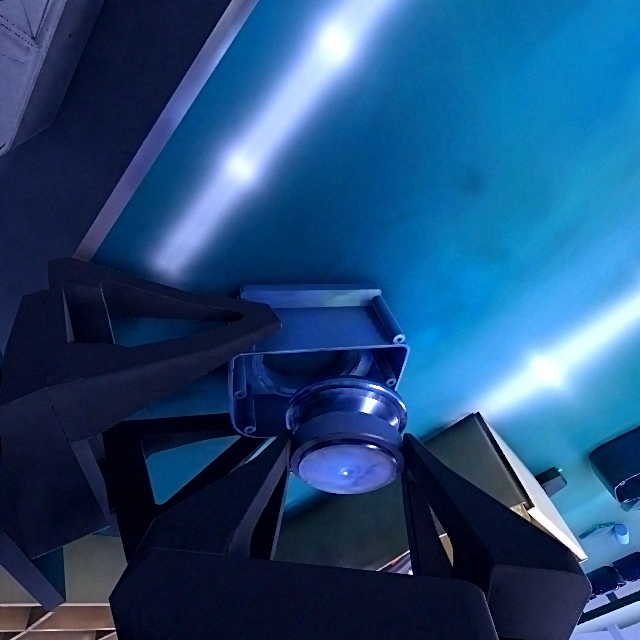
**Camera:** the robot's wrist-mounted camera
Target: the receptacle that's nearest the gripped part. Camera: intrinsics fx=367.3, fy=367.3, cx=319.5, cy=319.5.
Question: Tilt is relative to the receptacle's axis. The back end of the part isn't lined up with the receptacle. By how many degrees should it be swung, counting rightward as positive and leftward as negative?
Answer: +13°
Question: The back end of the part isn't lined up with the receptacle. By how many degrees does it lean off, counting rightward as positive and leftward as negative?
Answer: -13°
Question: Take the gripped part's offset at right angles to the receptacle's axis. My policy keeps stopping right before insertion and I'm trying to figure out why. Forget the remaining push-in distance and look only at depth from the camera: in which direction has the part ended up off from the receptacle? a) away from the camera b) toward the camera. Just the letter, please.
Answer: a
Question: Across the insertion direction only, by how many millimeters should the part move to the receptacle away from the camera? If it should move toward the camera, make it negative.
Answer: -2 mm
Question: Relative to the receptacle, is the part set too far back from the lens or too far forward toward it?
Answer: Too far back from the lens, 2 mm.
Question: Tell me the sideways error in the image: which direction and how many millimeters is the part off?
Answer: Right, 9 mm
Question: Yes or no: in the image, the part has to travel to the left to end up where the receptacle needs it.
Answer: Yes
